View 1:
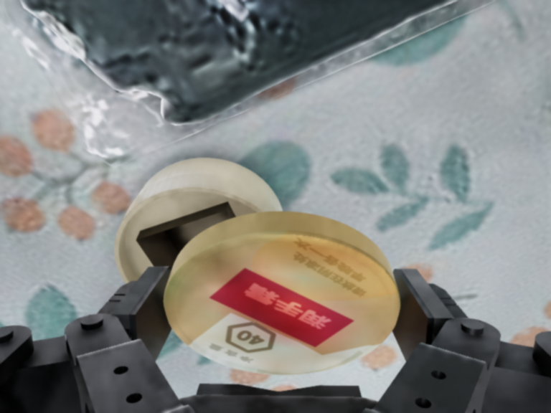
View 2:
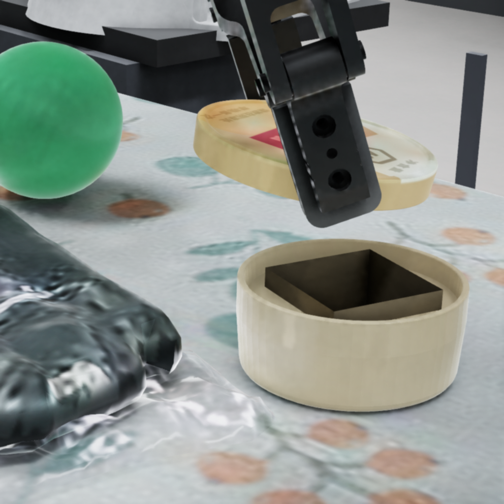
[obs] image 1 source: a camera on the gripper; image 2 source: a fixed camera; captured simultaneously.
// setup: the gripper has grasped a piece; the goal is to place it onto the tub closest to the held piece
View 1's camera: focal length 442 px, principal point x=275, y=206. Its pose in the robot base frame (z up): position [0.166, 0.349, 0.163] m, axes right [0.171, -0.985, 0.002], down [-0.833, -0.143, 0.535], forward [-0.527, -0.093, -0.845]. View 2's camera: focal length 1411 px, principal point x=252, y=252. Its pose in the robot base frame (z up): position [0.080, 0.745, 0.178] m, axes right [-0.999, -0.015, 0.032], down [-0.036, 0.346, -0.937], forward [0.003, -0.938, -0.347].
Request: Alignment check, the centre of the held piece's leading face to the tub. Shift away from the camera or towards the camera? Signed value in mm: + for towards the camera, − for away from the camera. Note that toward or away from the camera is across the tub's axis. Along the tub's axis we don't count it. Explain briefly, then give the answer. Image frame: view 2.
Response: View 2: leading end at x=311, y=167, tub at x=352, y=277
View 1: leading end at x=281, y=292, tub at x=202, y=262
Let g be the gap along the axis, d the offset away from view 2's camera, and s the offset to the right in view 2
s ≈ -14.2 mm
In view 2 it looks 33.0 mm out along the axis: 0.93 g + 0.36 d + 0.01 s = 33.0
In view 1 it looks 27.9 mm across the axis (right is positive): 1.0 d + 0.02 s = 27.9
Solving: g = 24.7 mm, d = 28.2 mm
So: 28.2
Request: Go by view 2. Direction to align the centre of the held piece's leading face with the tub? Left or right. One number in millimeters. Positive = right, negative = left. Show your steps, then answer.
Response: Leading end at x=311, y=167, tub at x=352, y=277
Gap along the axis ≈ 24.6 mm
Pushed straight on, it lands at x=307, y=242
Its miss has a component of 47.0 px left
Scale that way ≈ 3.3 px/mm
Offset = 47.0 / 3.3 = 14.2 mm
So: 14.2
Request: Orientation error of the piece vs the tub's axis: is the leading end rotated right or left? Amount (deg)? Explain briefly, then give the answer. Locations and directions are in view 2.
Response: Leading end at x=311, y=167
10 mm back along its center line: x=318, y=136
If it were straight, that would be at x=313, y=135
The difference has a component of 5.2 px right
At about 3.29 px/mm, that's 5.2 / 3.29 = 1.6 mm
Its tail end leans asin(1.6 / 10) = 9° that way, so its leading end points left
So: 9° left
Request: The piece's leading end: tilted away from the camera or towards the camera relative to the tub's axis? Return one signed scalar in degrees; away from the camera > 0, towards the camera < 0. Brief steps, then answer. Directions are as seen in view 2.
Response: Leading end at x=311, y=167
10 mm back along its center line: x=318, y=136
If it were straight, that would be at x=313, y=135
The difference has a component of 0.1 px away from the camera
At about 0.88 px/mm, that's 0.1 / 0.88 = 0.1 mm
Its tail end leans asin(0.1 / 10) = 1° that way, so its leading end points towards the camera
So: -1
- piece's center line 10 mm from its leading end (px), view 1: x=281, y=317
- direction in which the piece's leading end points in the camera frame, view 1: [0.02, -0.66, 0.75]
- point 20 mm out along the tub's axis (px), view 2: x=356, y=212
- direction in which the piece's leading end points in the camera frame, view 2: [-0.19, 0.92, 0.34]
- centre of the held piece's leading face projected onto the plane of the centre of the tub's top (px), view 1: x=280, y=247
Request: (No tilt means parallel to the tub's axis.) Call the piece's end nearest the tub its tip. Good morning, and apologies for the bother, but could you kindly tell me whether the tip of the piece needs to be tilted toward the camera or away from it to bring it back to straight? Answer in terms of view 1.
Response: Away
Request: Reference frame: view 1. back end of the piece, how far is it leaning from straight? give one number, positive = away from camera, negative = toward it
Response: +9°
